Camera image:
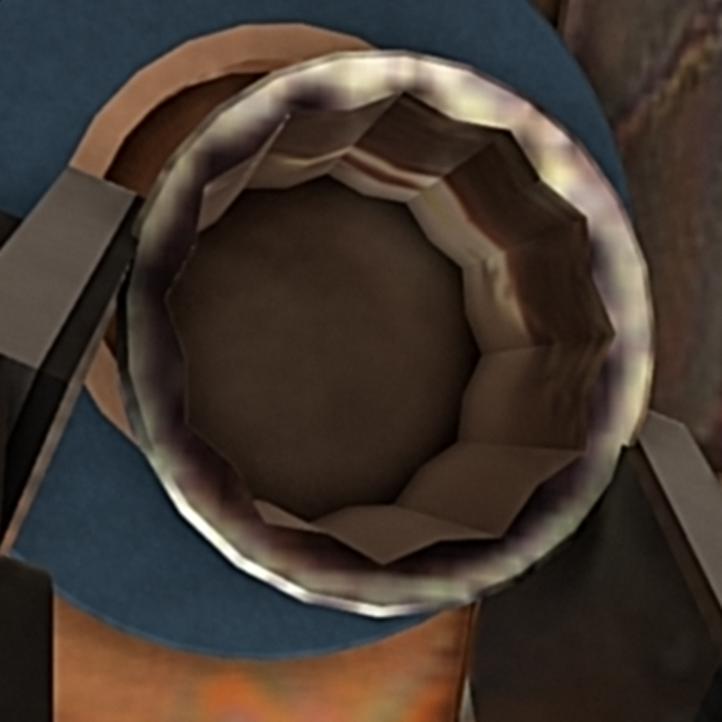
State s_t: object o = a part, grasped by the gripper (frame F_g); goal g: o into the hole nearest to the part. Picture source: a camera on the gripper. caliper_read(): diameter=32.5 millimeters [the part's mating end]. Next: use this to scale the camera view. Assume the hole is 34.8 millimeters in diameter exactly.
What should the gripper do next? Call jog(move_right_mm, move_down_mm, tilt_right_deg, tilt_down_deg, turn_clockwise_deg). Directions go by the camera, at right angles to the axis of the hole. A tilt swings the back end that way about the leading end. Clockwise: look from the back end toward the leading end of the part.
jog(-1.0, -8.1, 3, 6, 0)
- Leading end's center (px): (302, 347)
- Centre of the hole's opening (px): (282, 251)
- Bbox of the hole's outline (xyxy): [87, 58, 469, 456]
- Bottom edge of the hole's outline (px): (282, 457)
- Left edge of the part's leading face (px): (114, 349)
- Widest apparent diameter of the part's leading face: 387 px
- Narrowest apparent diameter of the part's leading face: 368 px
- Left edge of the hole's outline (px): (86, 251)
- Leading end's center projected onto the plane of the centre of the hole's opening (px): (294, 345)
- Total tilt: 6°
